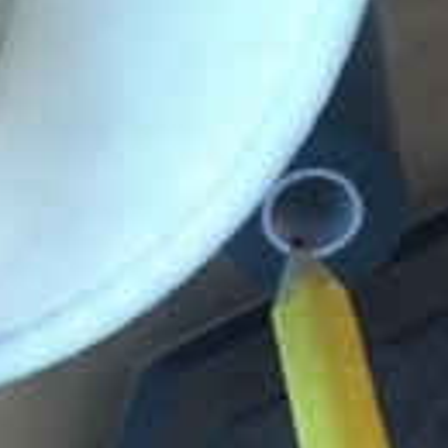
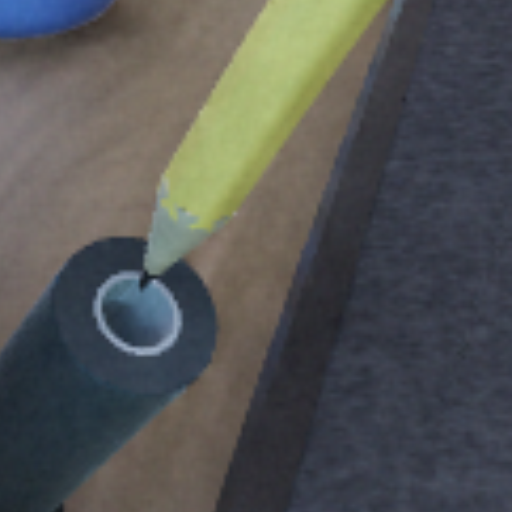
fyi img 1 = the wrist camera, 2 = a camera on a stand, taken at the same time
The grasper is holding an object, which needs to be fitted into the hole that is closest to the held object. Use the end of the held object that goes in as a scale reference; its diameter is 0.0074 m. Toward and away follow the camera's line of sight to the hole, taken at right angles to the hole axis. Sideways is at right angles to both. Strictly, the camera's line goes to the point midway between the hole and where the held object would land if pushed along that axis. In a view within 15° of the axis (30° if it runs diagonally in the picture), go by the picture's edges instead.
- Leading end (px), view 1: (295, 238)
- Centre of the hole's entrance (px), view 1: (311, 213)
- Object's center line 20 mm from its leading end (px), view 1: (317, 334)
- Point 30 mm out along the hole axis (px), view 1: (332, 390)
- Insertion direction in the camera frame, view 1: [0.04, -0.69, 0.72]
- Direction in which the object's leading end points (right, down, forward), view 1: [0.01, -0.61, 0.80]
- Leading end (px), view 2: (140, 287)
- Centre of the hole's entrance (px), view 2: (138, 313)
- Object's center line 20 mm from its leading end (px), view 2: (213, 171)
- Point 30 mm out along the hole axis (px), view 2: (267, 175)
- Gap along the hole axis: 6.5 mm
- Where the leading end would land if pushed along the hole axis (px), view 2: (117, 314)
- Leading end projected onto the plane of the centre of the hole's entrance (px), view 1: (291, 202)

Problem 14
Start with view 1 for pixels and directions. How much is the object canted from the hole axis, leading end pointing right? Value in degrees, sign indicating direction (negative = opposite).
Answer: -3.0

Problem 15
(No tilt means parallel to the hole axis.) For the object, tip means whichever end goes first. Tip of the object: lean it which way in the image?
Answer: Right

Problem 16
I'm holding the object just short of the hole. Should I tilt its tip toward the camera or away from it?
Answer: Toward the camera.

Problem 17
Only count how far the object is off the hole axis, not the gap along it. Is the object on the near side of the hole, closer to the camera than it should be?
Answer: Yes

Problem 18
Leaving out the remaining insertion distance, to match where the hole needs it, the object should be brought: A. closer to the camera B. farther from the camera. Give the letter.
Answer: B

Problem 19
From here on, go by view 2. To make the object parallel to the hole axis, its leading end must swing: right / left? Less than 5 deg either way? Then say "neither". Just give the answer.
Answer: Left

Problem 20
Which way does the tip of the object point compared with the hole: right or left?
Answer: Right
